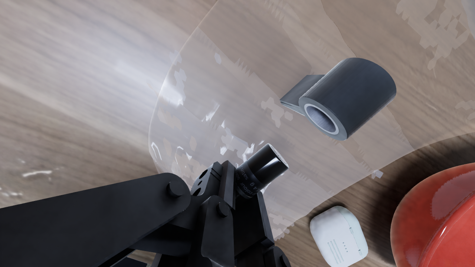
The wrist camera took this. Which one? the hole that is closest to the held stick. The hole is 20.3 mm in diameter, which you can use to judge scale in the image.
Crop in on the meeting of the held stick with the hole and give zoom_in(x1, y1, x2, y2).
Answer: zoom_in(210, 70, 380, 240)
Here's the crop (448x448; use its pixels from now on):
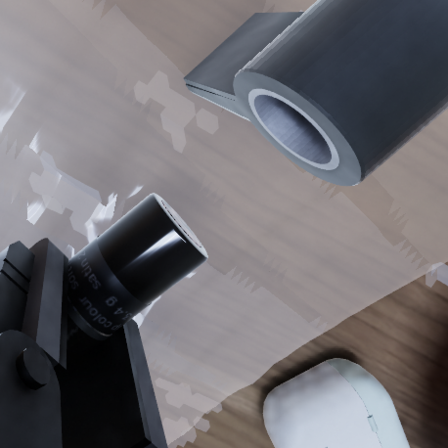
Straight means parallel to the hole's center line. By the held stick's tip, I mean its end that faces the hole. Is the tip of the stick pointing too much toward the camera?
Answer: Yes
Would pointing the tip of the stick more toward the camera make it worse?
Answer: Yes
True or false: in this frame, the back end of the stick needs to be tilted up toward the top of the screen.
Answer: False
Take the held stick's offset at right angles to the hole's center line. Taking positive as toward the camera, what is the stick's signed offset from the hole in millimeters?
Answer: +3.8 mm
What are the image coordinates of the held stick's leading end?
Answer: (182, 223)
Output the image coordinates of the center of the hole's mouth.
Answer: (290, 129)
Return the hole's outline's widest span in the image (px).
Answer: 98 px
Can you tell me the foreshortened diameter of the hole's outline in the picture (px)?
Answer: 34 px
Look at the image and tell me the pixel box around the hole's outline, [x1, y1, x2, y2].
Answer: [253, 94, 331, 164]
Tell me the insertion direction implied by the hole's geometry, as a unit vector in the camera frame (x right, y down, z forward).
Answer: [0.74, -0.67, -0.07]
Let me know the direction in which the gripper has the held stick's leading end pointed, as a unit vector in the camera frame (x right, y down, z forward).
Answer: [0.73, -0.65, -0.20]
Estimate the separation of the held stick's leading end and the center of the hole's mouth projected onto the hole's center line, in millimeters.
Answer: 31.0 mm
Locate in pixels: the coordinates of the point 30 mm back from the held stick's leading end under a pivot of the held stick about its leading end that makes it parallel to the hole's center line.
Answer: (78, 313)
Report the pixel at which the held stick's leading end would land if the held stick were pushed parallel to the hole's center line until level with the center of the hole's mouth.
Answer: (294, 124)
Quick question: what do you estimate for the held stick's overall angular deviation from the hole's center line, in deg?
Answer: 8°
